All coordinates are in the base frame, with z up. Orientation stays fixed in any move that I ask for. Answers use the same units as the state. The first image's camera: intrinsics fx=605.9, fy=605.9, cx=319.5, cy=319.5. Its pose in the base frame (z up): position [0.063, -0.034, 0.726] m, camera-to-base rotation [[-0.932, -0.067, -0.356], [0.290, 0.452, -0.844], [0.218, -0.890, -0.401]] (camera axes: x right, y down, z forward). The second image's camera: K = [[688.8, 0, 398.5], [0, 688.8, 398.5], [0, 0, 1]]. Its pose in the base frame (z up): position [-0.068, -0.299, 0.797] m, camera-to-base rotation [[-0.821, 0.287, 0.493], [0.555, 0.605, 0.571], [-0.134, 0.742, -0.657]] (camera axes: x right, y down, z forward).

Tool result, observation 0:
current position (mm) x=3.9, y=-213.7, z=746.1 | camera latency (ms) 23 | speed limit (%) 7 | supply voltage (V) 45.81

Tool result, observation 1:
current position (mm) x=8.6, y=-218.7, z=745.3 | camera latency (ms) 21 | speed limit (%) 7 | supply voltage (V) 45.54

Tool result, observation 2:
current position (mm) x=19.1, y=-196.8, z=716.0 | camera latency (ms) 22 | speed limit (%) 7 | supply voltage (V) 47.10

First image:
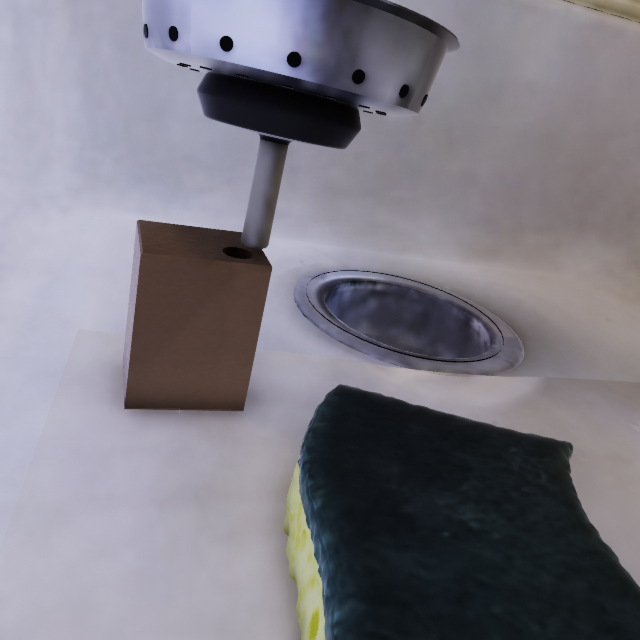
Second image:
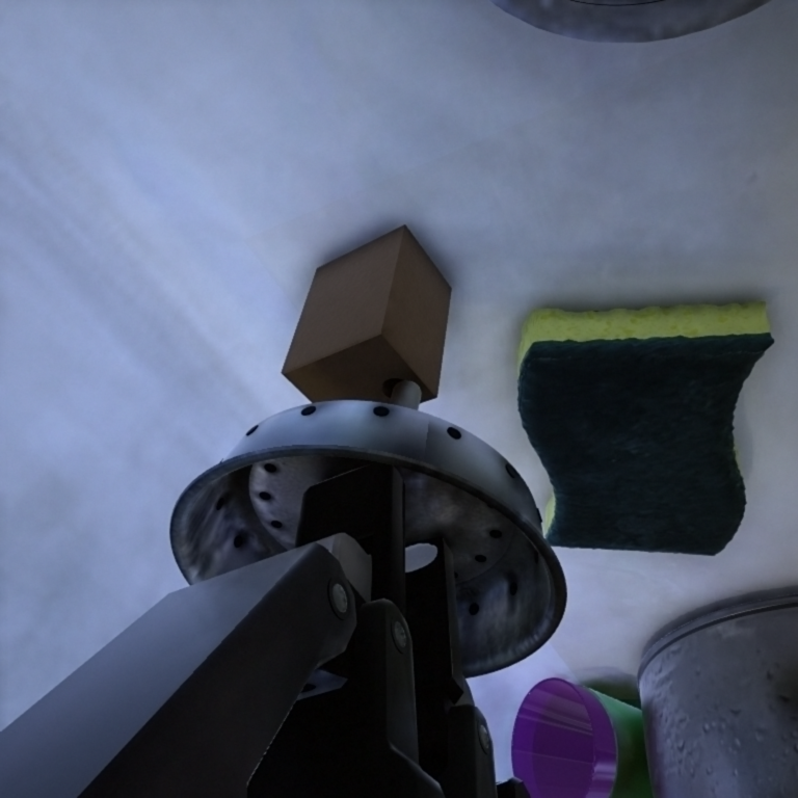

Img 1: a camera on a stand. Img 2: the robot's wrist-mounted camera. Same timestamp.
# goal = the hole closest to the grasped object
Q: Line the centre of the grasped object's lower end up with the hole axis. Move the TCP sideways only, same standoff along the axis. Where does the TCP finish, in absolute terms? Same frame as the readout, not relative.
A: x=23.4, y=-196.1, z=716.0
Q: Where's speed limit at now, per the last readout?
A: 7%
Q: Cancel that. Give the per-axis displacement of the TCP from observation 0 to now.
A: x=15.2, y=16.9, z=-30.1
